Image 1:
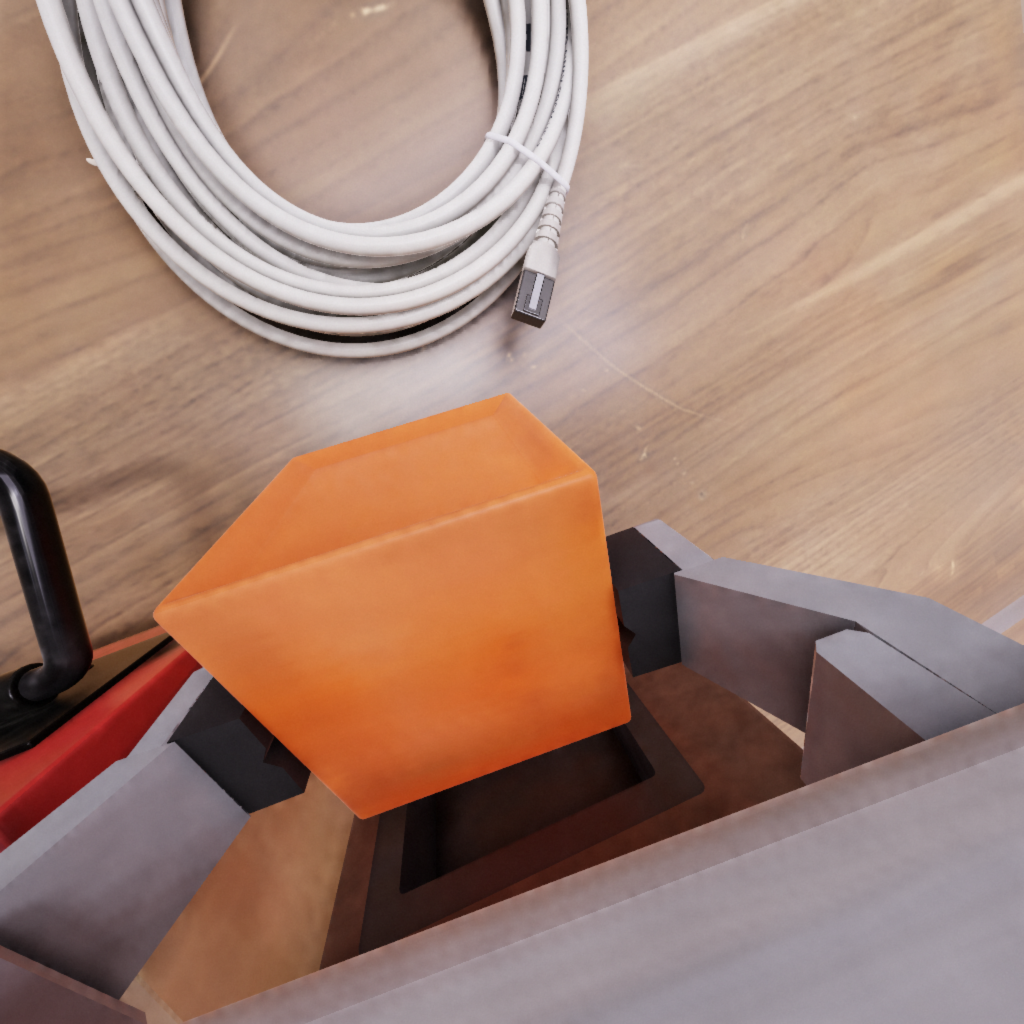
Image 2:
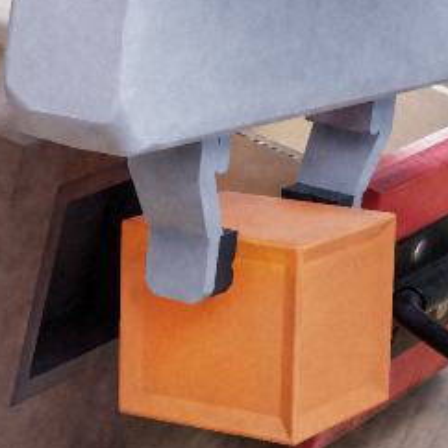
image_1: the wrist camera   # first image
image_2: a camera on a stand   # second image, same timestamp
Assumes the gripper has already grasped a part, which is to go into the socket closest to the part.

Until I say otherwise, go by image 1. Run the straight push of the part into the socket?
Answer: No. Tilt the part's tail end 15 degrees further from the camera, pivoting on its leading end. Twist it 3 degrees anticlockwise, as seen from its tail end. Shift the part 1.1 mm further from the camera. Then guide it straight in.
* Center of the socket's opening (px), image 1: [509, 728]
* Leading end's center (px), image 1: [481, 659]
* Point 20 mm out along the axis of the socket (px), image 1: [484, 667]
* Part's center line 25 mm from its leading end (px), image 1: [448, 584]
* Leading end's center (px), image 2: [172, 298]
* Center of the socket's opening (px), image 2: [102, 269]
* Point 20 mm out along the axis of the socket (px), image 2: [162, 297]
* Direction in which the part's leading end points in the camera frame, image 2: [-0.86, -0.13, 0.50]
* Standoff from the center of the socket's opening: 23.1 mm
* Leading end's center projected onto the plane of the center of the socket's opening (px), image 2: [102, 266]
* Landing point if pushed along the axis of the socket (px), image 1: [510, 731]
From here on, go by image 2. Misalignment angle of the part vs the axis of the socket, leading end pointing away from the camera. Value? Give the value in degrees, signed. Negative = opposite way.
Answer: 8
